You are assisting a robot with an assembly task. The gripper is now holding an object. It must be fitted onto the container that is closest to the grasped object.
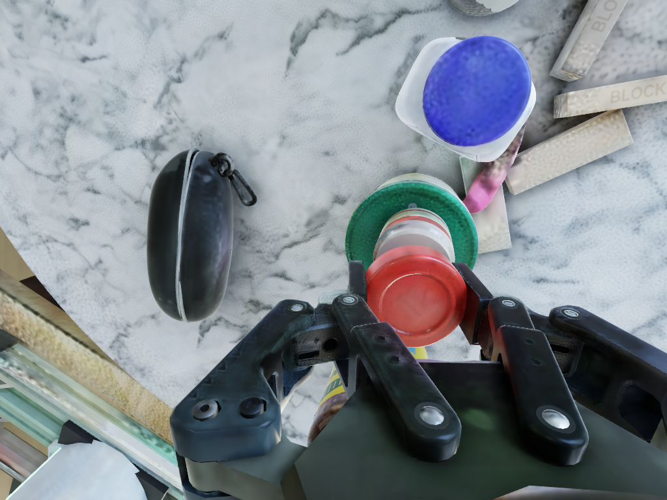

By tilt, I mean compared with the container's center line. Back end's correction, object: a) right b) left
b
